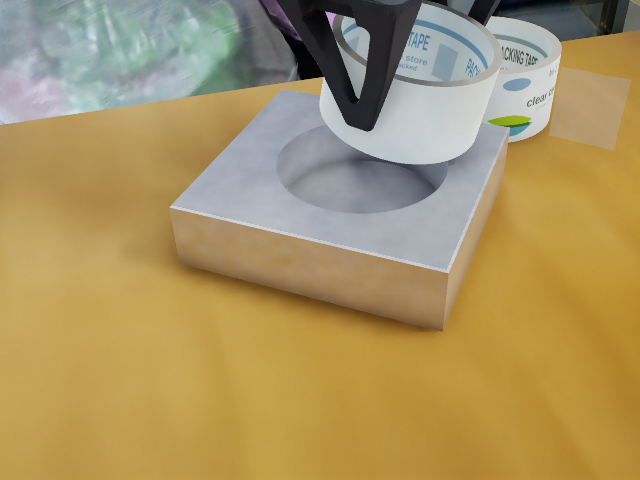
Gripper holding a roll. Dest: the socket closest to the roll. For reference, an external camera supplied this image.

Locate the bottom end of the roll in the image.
[398, 113]

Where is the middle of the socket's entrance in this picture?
[361, 162]

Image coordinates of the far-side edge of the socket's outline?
[363, 120]

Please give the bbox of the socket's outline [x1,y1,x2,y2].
[276, 120, 447, 213]

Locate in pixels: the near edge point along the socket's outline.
[358, 213]

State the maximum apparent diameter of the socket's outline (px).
172 px

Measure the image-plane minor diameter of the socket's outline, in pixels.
93 px

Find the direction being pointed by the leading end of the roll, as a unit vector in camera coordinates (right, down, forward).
[-0.14, 0.71, 0.69]

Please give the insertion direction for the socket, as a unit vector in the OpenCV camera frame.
[0.03, 0.78, 0.62]

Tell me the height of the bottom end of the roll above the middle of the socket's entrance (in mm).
14.6 mm

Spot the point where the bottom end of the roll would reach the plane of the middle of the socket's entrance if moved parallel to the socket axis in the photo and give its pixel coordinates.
[397, 137]

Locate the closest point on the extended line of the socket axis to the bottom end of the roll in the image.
[361, 138]

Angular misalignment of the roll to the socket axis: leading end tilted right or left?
Left

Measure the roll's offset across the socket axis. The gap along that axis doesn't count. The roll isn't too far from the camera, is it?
Yes, it is.

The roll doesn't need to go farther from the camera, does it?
No, it doesn't.

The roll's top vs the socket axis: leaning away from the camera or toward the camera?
Toward
